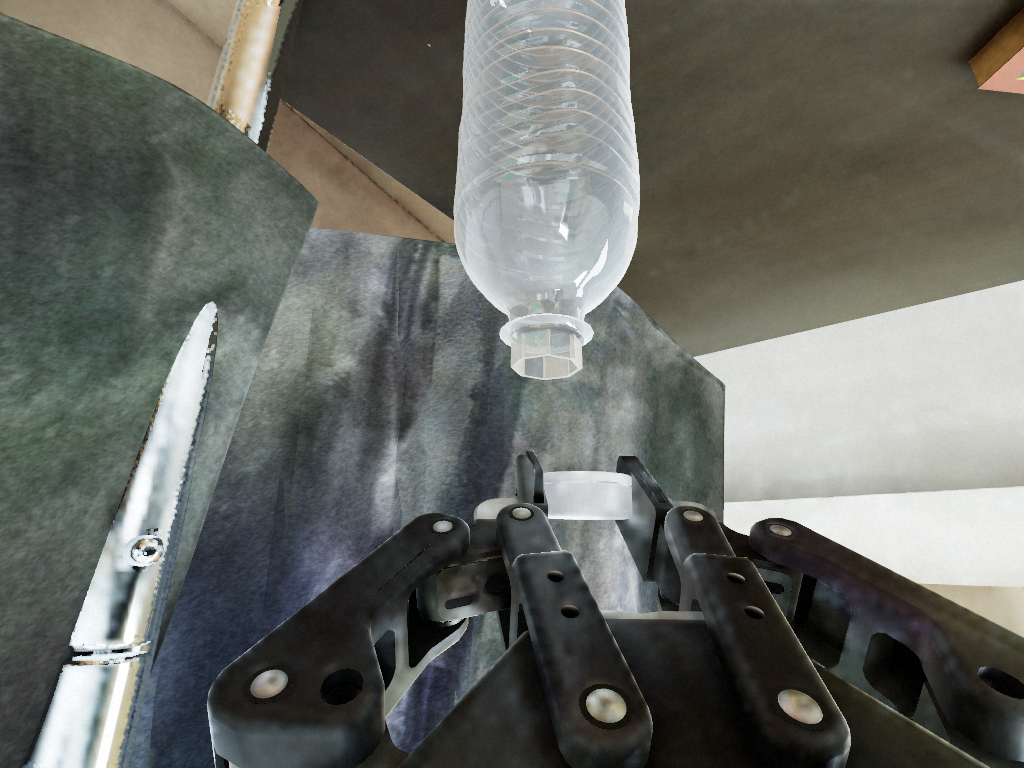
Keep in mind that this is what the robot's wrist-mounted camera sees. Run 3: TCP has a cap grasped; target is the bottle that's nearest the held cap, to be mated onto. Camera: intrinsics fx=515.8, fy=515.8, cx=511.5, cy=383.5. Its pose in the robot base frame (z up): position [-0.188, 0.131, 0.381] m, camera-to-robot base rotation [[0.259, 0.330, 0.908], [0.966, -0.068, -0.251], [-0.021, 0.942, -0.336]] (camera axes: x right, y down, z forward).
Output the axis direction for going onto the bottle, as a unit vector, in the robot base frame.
[0.00, 0.00, -1.00]

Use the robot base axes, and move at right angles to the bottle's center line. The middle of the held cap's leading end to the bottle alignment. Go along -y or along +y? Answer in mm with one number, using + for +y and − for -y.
-11

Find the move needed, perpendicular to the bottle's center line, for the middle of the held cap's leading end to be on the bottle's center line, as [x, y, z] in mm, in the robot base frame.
[-1.4, -10.7, 0.0]

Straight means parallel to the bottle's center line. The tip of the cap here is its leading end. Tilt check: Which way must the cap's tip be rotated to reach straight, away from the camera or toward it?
The tip must be rotated 3.4° away from the camera.
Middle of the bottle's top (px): (546,368)
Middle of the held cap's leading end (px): (582,476)
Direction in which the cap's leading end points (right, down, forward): [0.02, -0.96, 0.28]
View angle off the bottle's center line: 68.6°
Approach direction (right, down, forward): [0.02, -0.94, 0.34]

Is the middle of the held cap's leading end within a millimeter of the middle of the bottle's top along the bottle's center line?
No
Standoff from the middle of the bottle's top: 35 mm
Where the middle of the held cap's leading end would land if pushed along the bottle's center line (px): (579,367)
